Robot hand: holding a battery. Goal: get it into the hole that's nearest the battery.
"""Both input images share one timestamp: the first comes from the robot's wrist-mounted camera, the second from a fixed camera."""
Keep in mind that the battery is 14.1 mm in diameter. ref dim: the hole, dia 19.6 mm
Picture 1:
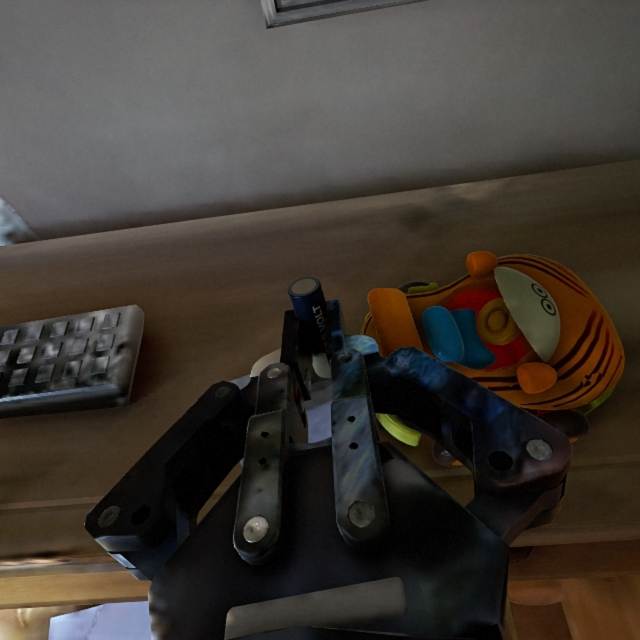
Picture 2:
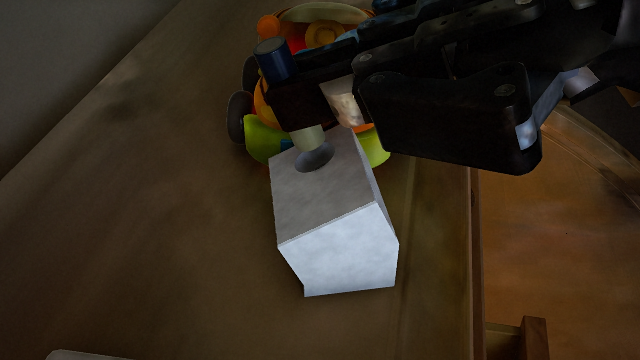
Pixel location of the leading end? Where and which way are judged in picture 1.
(329, 369)
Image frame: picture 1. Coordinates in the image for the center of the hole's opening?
(316, 377)
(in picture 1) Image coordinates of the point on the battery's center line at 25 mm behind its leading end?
(317, 331)
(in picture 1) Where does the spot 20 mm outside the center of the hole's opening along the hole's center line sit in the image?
(307, 345)
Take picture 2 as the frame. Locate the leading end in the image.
(311, 144)
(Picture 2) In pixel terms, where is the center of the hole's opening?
(314, 157)
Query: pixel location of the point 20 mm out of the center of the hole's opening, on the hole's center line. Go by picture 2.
(294, 121)
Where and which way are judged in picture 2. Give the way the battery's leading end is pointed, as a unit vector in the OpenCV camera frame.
[0.32, 0.73, 0.60]
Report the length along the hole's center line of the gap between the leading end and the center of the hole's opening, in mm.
3
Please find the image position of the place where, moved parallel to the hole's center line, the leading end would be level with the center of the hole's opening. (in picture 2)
(313, 148)
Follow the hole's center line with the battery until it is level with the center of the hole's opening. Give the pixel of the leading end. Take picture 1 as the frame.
(330, 372)
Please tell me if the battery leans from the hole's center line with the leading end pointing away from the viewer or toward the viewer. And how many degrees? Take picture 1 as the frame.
6.4° away
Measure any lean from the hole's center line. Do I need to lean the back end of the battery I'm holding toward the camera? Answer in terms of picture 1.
No.
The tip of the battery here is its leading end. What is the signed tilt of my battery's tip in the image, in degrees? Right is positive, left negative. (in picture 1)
1.8°
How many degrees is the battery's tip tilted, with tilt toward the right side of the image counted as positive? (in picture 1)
1.8°
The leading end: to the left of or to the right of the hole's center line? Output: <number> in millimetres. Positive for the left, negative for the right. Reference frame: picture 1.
-7
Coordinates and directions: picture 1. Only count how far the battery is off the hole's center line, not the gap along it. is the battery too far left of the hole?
no
